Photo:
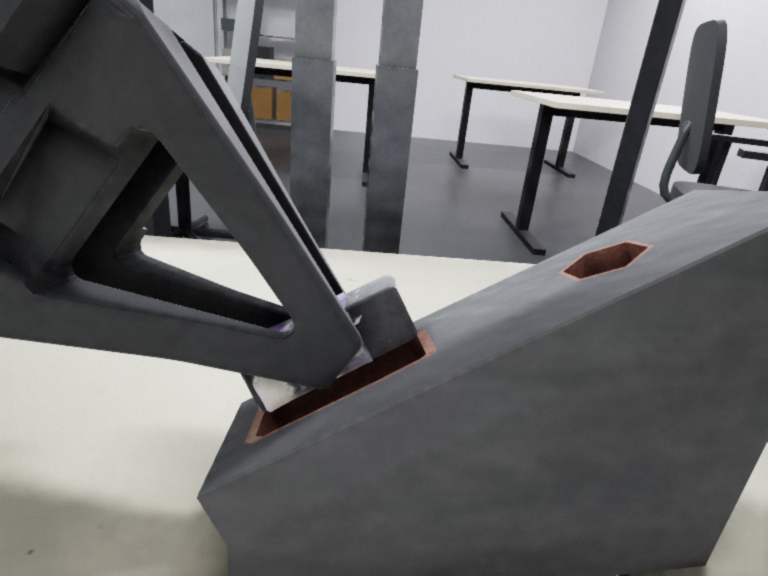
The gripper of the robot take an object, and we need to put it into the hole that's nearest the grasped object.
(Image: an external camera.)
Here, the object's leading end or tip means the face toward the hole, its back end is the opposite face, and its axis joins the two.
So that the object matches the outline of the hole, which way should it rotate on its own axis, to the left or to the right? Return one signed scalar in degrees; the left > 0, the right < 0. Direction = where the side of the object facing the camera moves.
1

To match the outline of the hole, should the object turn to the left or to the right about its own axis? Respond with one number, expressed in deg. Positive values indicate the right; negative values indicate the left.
-1

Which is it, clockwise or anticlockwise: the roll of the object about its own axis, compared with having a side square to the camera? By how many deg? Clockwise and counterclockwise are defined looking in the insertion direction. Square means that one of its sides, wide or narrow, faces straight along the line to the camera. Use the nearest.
8 deg clockwise

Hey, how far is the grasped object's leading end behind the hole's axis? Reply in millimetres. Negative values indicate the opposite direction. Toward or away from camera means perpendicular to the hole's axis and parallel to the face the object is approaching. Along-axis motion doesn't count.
6.5

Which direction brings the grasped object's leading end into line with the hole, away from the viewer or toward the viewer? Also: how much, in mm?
6.5 mm toward

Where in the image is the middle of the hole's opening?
(341, 383)

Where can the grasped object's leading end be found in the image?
(341, 365)

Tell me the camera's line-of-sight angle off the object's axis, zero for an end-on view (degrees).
72

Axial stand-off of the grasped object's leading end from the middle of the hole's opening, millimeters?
1.8 mm

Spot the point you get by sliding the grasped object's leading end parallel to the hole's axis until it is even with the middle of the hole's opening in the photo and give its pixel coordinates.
(344, 371)

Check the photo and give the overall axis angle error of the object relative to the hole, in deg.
0
